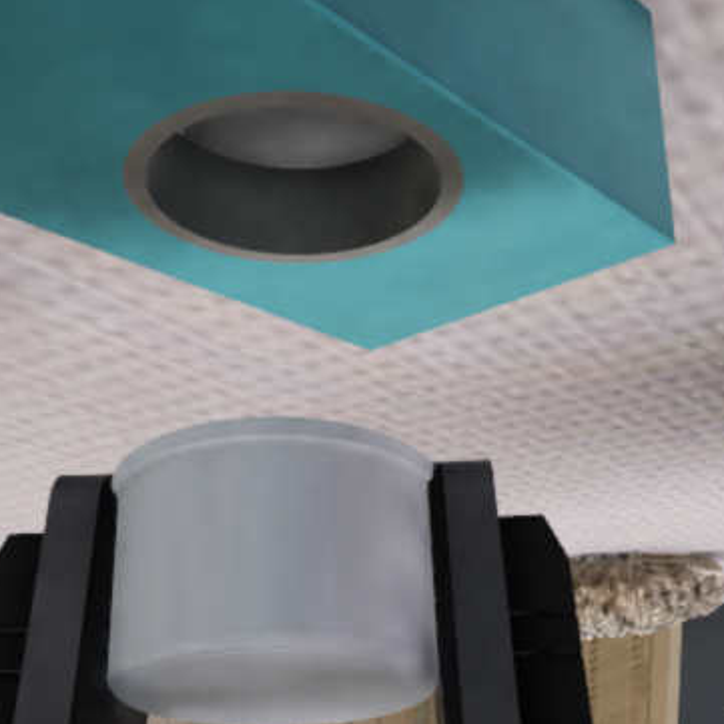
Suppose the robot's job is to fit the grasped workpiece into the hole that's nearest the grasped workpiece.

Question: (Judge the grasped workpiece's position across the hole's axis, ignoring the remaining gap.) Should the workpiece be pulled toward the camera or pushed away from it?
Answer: pushed
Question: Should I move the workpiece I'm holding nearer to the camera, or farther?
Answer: I should move it farther.
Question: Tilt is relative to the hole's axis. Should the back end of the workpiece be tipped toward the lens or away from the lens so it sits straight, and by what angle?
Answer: Away from the lens, 10°
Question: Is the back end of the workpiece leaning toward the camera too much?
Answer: Yes
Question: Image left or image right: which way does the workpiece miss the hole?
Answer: Image left
